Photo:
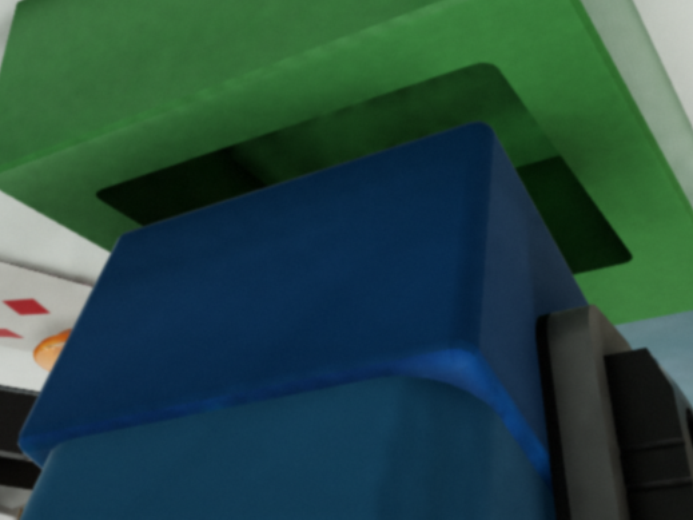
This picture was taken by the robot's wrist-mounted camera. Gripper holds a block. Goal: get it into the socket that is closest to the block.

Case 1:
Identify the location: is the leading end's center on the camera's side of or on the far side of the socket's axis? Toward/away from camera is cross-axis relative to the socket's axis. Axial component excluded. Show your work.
Leading end at (384, 316), socket at (380, 229)
Gap along the axis ≈ 14.7 mm
Pushed straight in, it lands at (381, 234)
Its miss has a component of 5.4 px away from the camera
Scale that way ≈ 2.77 px/mm
Offset = 5.4 / 2.77 = 1.9 mm
Answer: Far side
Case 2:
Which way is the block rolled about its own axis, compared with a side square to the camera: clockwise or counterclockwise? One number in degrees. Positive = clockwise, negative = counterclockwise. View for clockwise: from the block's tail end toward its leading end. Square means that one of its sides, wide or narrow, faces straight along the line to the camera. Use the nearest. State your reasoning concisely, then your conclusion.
Across its leading end, its midline runs from (225, 353) to (575, 272)
Square to the camera, that would run from (193, 280) to (582, 354)
So it's rolled about 34° counterclockwise
Answer: -34
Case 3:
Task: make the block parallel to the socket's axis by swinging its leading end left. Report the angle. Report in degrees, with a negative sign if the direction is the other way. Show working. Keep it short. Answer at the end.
Leading end at (384, 316)
30 mm back along its center line: (354, 489)
If it were straight, that would be at (390, 517)
The difference has a component of 34.4 px left
At about 7.26 px/mm, that's 34.4 / 7.26 = 4.7 mm
Its tail end leans asin(4.7 / 30) = 9° that way, so its leading end points right
Answer: 9
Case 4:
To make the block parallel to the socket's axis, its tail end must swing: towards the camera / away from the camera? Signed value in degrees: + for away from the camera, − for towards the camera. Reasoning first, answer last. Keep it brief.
If it were straight, the block would be seen about 68° from end-on
It's seen about 50° from end-on
Its tail end leans 68 - 50 = 18° towards the camera, so its leading end points away from the camera
Answer: 18
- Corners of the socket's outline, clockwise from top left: (89, 193), (491, 58), (636, 260), (314, 332)
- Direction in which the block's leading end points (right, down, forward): [0.17, -0.62, 0.77]
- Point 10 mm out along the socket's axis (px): (382, 284)
